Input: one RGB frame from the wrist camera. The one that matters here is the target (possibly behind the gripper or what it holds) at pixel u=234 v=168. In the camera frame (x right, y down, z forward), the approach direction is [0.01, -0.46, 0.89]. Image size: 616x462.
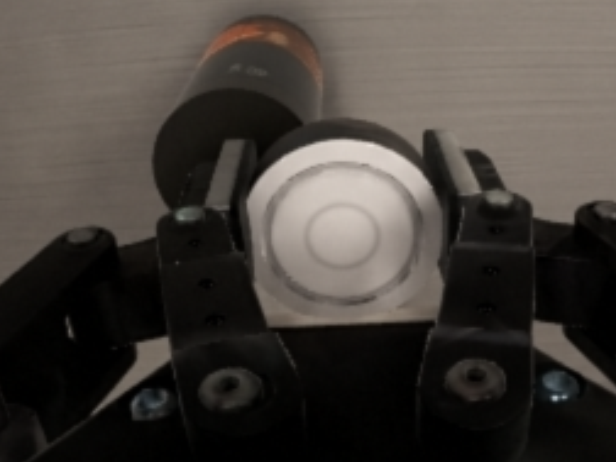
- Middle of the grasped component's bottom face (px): [341, 208]
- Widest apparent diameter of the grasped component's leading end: 191 px
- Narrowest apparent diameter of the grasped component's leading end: 171 px
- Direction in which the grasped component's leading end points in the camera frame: [0.02, -0.46, 0.89]
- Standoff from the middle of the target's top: 22.6 mm
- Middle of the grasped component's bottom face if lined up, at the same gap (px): [222, 210]
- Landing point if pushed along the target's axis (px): [340, 166]
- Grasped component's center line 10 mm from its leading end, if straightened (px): [342, 230]
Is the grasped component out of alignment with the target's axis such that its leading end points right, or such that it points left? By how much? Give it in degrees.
0 deg
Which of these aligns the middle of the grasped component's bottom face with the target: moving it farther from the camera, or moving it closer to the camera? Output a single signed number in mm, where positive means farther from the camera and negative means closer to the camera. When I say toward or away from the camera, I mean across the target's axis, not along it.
4.1
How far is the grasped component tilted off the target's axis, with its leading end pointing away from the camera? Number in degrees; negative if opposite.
0
